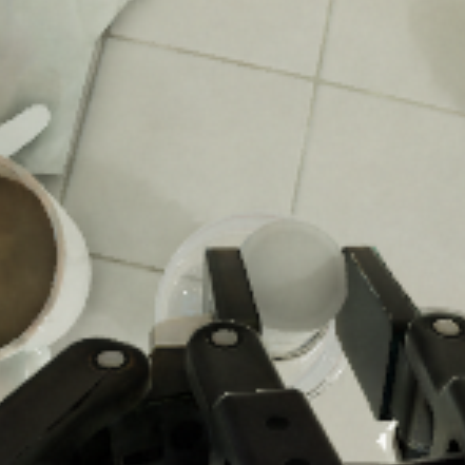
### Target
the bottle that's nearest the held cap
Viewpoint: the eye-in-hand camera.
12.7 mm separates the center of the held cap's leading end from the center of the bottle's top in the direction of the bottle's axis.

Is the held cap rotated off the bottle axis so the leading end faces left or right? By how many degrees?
left, 3.6 degrees

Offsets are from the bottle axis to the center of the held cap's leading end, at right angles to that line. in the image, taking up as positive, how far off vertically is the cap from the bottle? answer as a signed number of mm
+4.1 mm

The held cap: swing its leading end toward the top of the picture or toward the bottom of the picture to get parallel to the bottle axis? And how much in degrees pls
up, 9.5 degrees

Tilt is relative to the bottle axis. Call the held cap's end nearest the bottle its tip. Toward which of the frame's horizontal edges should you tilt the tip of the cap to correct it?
Toward the top edge

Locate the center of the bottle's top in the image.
(281, 307)

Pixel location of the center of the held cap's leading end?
(281, 288)

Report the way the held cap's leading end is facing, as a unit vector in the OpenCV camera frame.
[-0.08, 0.41, 0.91]

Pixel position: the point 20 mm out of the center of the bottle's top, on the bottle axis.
(294, 305)

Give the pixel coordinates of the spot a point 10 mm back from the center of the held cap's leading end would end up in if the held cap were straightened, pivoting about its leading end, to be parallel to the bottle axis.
(287, 285)

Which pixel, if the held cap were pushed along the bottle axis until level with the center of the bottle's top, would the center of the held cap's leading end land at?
(273, 290)
